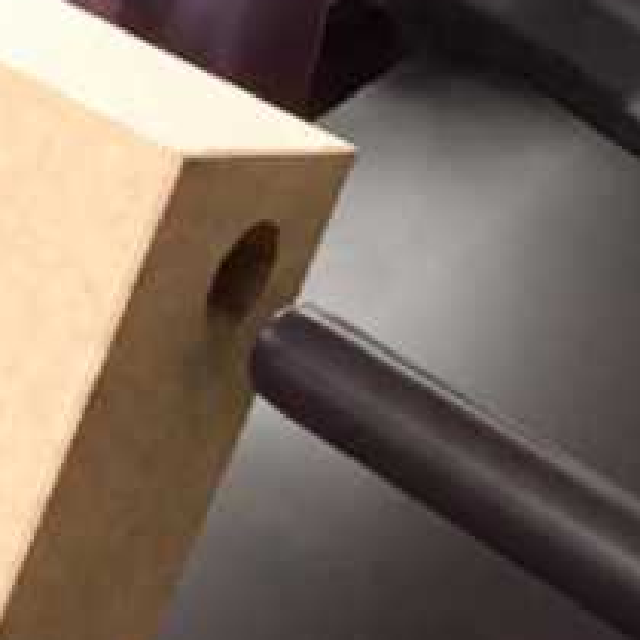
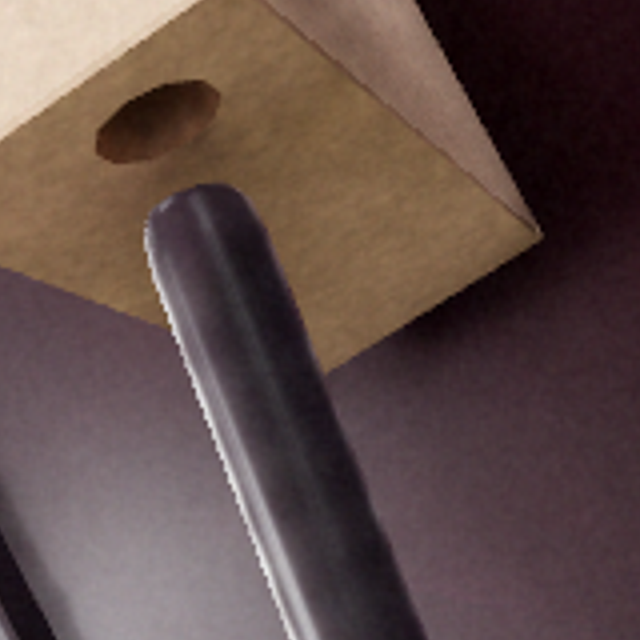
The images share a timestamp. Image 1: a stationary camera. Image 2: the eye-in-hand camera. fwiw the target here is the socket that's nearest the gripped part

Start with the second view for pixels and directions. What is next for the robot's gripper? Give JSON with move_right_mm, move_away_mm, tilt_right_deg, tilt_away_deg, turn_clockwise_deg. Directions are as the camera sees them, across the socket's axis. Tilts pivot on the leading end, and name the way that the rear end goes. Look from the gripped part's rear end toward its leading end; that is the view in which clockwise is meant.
{"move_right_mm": 0.5, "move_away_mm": -3.2, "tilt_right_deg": 5, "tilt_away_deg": -4, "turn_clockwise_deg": 0}
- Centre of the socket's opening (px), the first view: (242, 277)
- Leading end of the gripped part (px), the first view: (276, 343)
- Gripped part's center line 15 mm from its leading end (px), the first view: (429, 440)
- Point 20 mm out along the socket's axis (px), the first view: (460, 393)
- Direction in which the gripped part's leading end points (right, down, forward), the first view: [-0.72, -0.50, 0.48]
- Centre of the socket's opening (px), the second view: (158, 123)
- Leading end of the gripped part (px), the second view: (192, 205)
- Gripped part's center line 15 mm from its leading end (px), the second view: (263, 391)
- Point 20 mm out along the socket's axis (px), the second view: (276, 359)
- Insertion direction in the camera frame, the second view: [-0.44, -0.87, 0.22]
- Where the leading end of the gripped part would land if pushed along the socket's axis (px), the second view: (161, 144)
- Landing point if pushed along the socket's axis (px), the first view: (220, 313)

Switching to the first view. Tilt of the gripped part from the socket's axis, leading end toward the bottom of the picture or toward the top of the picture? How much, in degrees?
3° up
